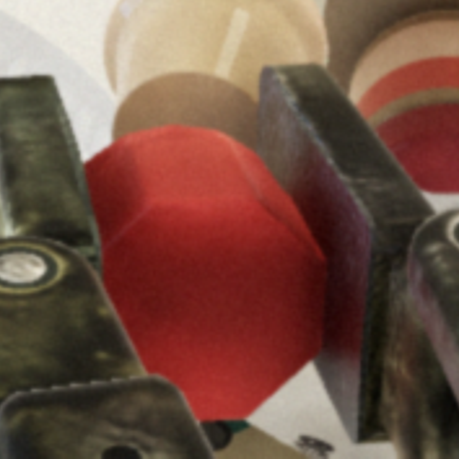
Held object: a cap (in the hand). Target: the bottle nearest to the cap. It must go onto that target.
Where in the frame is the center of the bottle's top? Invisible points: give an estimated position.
(191, 142)
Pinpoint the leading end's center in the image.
(169, 234)
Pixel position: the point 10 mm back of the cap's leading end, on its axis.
(190, 287)
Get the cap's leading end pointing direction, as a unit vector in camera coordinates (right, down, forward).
[-0.11, -0.32, 0.94]
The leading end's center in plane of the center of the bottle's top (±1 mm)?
No
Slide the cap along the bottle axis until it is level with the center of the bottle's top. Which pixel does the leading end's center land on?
(191, 147)
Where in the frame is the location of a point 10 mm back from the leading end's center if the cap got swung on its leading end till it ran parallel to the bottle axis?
(154, 296)
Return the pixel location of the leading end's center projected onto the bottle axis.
(170, 230)
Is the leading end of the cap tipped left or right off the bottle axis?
Left
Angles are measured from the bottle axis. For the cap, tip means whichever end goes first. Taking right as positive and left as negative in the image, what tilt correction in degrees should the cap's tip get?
17°
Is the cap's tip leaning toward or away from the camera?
It's leaning away from the camera.
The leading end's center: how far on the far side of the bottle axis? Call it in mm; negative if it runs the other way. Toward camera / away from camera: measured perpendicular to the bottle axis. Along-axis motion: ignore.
0.5
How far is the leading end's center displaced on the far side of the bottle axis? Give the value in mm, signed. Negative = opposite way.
0.5
